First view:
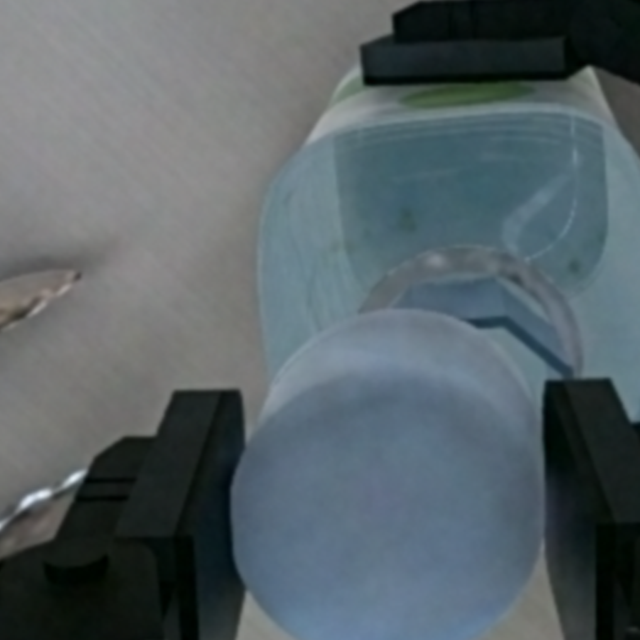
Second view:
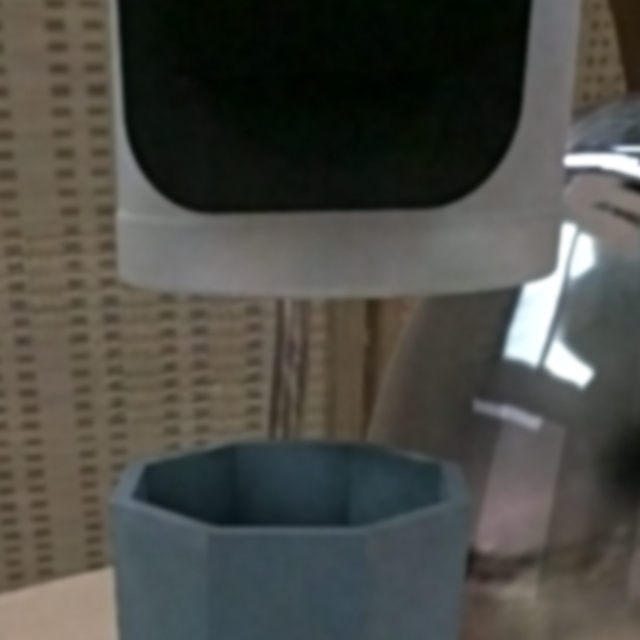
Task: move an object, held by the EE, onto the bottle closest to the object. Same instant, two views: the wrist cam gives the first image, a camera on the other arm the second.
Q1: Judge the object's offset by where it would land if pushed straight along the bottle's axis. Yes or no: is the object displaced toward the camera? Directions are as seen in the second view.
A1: No
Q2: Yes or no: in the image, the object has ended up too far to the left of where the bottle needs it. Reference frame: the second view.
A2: No
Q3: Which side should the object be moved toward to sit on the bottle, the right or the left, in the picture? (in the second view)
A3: left
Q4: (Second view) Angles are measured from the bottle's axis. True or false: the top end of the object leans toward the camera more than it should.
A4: False
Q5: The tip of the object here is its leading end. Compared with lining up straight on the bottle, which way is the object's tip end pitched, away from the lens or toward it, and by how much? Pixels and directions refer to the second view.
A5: Toward the lens, 2°
